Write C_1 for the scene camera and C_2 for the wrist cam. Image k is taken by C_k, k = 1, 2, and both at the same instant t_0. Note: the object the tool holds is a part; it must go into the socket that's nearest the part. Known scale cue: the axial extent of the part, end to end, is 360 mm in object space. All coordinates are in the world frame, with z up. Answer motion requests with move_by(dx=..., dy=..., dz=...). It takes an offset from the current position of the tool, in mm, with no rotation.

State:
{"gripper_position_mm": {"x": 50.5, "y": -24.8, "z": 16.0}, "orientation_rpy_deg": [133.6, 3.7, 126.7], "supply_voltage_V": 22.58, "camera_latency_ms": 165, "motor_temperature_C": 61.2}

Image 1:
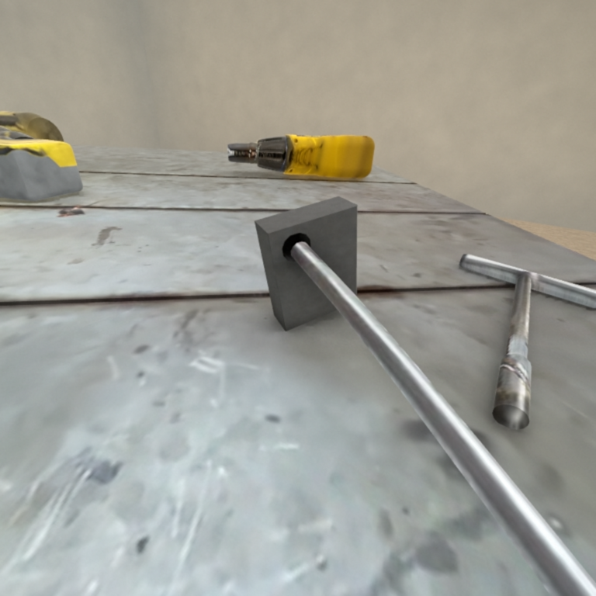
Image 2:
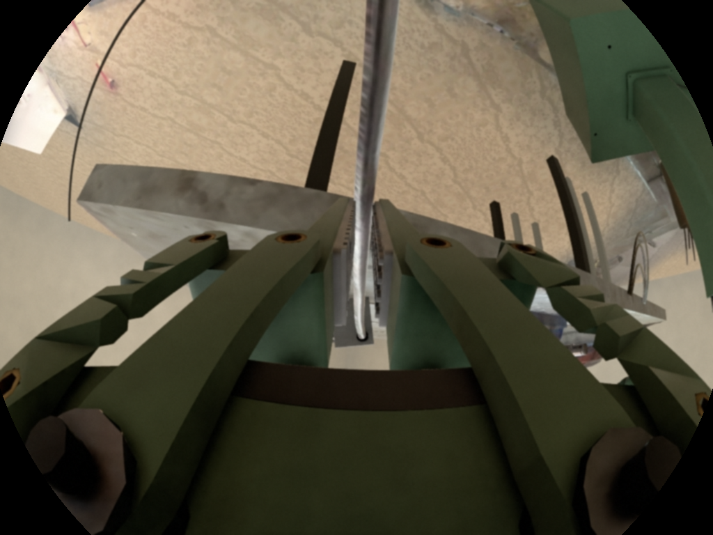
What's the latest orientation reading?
[133.6, 3.7, 126.7]
